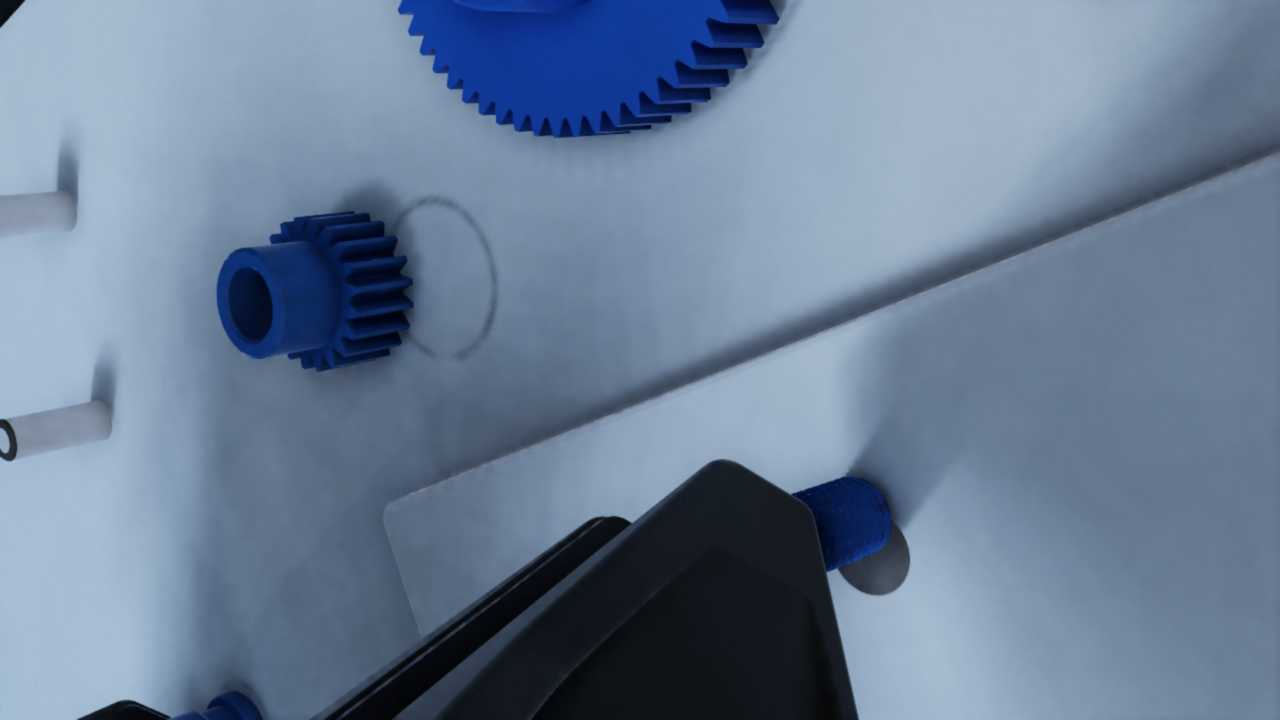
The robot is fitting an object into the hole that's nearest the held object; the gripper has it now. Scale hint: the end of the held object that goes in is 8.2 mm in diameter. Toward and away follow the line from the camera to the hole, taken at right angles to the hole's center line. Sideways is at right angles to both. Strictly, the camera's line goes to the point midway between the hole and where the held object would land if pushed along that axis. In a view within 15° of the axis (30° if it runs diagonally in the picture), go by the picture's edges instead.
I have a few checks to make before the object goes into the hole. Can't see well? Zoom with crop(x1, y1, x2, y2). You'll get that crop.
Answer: crop(750, 420, 1000, 670)
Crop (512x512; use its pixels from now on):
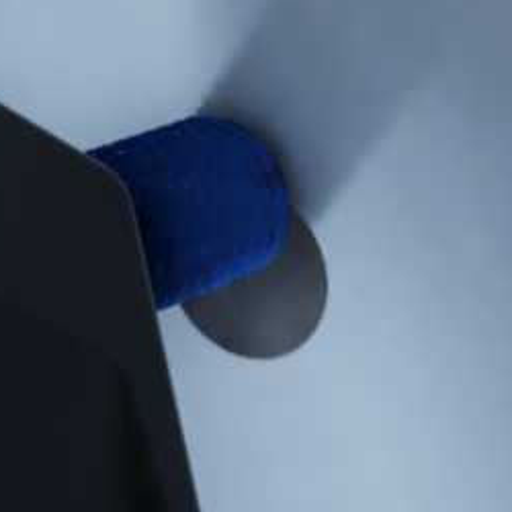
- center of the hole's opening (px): (244, 271)
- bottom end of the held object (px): (219, 195)
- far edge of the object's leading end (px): (159, 226)
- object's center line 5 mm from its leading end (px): (164, 215)
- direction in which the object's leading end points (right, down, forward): [0.65, -0.11, 0.75]
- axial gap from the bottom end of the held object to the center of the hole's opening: 1.9 mm
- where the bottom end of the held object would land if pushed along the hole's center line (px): (238, 186)
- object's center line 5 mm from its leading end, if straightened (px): (166, 221)
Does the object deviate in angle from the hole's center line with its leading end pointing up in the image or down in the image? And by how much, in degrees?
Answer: down, 3°
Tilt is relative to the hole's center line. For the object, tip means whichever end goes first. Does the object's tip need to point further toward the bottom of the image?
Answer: No
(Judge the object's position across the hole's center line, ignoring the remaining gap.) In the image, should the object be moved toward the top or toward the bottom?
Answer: Bottom
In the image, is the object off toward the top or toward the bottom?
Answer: Top
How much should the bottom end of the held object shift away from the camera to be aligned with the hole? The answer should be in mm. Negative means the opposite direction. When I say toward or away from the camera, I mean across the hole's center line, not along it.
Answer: 2.1
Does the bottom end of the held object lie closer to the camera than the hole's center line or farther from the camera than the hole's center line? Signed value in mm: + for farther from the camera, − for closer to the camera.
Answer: -2.1
